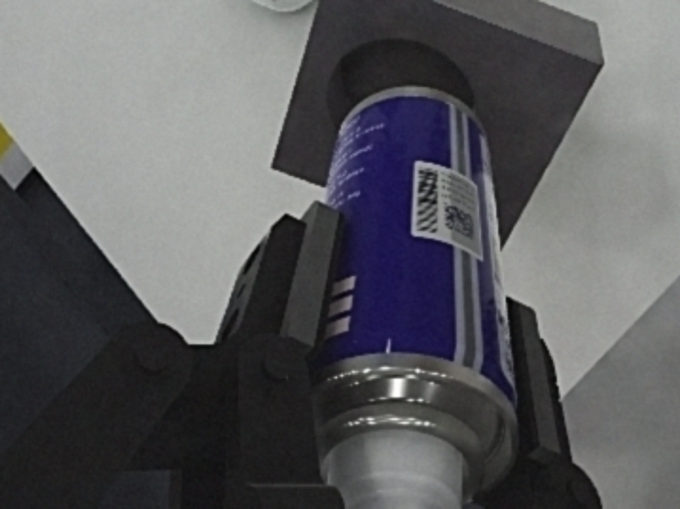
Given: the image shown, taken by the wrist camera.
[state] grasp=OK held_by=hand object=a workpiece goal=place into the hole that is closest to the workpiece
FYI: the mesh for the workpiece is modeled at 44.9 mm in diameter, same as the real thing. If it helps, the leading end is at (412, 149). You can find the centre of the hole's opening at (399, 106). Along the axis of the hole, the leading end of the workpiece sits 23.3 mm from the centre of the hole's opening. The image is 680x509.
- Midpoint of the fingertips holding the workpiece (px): (405, 294)
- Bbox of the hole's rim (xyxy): [326, 38, 475, 167]
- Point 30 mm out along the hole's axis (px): (381, 160)
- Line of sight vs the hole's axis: 33 deg
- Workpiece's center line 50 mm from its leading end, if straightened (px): (377, 273)
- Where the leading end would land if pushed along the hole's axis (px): (424, 107)
